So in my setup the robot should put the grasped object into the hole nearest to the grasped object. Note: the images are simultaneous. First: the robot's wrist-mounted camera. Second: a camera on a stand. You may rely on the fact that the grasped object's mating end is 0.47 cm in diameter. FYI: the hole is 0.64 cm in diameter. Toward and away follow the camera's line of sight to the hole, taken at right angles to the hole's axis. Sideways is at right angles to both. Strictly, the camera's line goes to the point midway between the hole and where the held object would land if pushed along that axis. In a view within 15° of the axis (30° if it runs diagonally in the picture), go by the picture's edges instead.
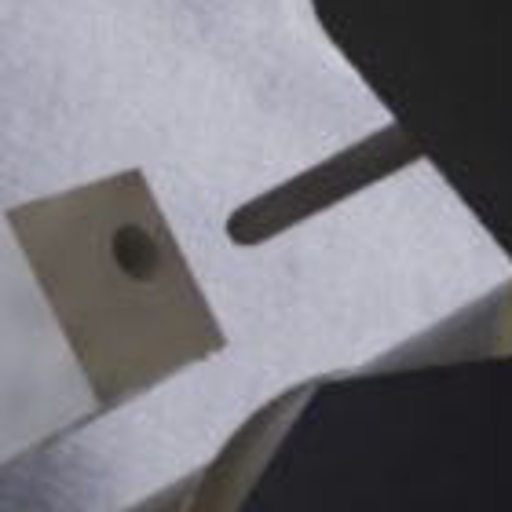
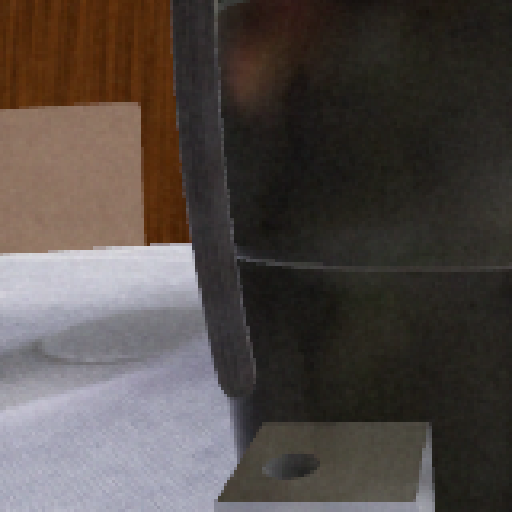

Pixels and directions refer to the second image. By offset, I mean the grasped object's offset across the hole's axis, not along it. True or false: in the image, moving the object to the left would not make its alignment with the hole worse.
False
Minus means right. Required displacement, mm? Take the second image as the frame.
-4.9 mm
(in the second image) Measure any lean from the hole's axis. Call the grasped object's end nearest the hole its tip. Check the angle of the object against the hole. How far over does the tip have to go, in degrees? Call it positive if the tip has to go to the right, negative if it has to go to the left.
-6.8°
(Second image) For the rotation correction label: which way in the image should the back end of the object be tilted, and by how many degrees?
Right, 6.8°
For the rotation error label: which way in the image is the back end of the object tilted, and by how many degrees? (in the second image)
Left, 6.8°
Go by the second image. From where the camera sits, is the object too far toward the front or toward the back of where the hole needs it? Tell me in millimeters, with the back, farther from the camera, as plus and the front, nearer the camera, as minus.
+4.4 mm
